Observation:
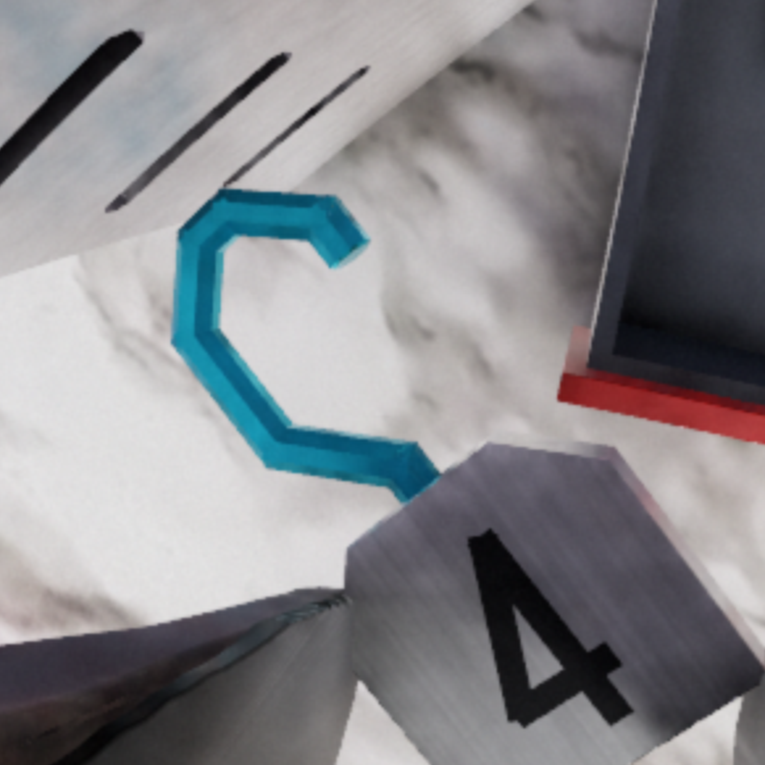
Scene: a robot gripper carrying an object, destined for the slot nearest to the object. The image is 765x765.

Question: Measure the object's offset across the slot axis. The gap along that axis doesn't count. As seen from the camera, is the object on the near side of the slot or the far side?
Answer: far

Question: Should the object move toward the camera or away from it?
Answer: toward

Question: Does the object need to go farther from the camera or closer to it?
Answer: Closer to the camera, by 7 mm.

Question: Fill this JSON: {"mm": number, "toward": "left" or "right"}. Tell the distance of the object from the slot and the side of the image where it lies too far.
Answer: {"mm": 4, "toward": "left"}

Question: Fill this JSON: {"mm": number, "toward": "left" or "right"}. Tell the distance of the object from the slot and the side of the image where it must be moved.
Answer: {"mm": 4, "toward": "right"}

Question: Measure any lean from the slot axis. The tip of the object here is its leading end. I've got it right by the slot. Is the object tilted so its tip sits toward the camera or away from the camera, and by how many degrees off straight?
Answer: Tip away from the camera, 7.7°
